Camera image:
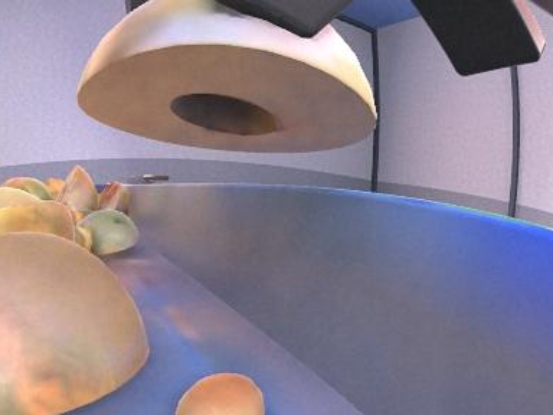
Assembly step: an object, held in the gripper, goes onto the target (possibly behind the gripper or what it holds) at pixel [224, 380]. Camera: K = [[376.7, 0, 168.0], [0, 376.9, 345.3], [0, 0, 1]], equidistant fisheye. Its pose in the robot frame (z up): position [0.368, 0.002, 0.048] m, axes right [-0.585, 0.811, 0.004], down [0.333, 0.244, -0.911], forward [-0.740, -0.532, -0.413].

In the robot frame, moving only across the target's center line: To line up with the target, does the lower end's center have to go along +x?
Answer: Yes
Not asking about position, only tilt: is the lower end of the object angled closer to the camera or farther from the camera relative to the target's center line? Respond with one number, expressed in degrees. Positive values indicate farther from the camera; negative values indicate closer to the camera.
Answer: -9
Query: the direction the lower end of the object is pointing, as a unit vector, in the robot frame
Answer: [0.17, 0.02, -0.99]
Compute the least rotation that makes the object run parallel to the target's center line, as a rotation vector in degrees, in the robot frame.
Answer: [-1, 10, 0]
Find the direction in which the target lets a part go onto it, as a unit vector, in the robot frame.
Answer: [0.00, 0.00, -1.00]
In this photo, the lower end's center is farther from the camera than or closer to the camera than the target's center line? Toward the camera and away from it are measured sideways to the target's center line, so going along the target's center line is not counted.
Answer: Farther
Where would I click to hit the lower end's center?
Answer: (225,116)
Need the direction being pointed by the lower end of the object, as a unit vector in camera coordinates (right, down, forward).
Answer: [-0.08, 0.96, 0.27]
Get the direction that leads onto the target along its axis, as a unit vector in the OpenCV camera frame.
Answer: [0.00, 0.91, 0.41]
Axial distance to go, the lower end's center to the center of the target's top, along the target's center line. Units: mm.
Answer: 53.3 mm
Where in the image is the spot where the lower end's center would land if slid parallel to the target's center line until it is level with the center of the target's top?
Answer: (216,369)
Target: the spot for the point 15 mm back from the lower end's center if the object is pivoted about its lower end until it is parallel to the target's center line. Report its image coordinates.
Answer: (225,46)
